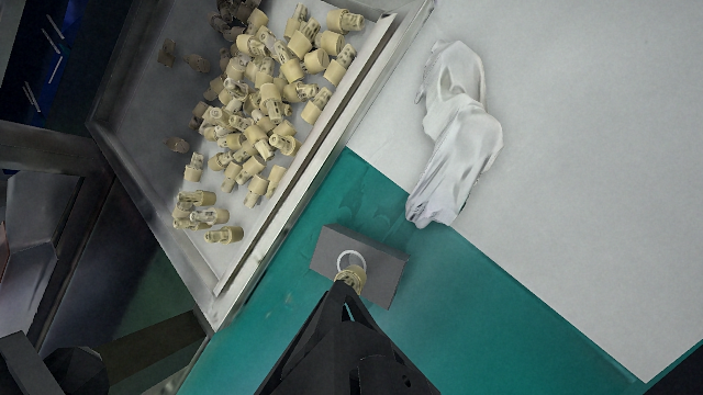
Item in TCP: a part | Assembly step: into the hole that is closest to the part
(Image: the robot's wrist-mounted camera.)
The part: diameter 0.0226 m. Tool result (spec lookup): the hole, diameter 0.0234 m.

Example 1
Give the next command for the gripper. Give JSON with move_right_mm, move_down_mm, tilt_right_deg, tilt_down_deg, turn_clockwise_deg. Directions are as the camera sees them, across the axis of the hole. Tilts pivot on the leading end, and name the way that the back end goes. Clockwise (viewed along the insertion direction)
{"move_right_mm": -7.9, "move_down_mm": -5.3, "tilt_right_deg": -3, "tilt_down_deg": -3, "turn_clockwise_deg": 0}
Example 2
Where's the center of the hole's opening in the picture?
(351, 265)
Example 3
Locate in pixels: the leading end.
(355, 276)
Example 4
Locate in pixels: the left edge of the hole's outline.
(339, 264)
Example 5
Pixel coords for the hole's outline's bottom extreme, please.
(351, 278)
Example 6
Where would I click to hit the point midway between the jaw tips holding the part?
(338, 289)
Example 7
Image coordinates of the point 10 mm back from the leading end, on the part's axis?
(351, 280)
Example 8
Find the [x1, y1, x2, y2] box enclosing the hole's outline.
[339, 252, 363, 278]
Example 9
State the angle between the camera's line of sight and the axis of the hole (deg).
25 degrees
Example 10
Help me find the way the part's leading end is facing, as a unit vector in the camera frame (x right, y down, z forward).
[0.31, 0.00, 0.95]
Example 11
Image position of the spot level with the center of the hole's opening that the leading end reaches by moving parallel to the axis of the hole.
(359, 272)
